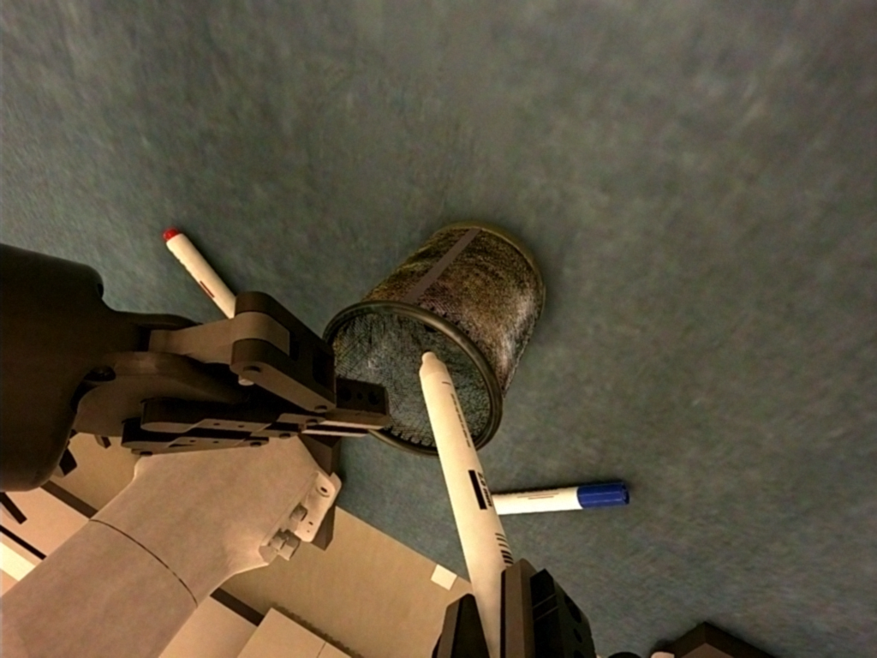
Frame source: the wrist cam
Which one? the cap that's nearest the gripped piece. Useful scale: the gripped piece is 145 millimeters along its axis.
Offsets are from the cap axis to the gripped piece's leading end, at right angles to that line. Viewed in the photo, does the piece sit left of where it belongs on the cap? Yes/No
Yes

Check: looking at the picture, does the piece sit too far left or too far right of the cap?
Too far left

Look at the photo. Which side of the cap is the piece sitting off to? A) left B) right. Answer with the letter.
A

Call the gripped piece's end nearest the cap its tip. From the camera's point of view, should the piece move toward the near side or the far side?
Toward the far side.

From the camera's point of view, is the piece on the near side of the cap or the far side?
The near side.
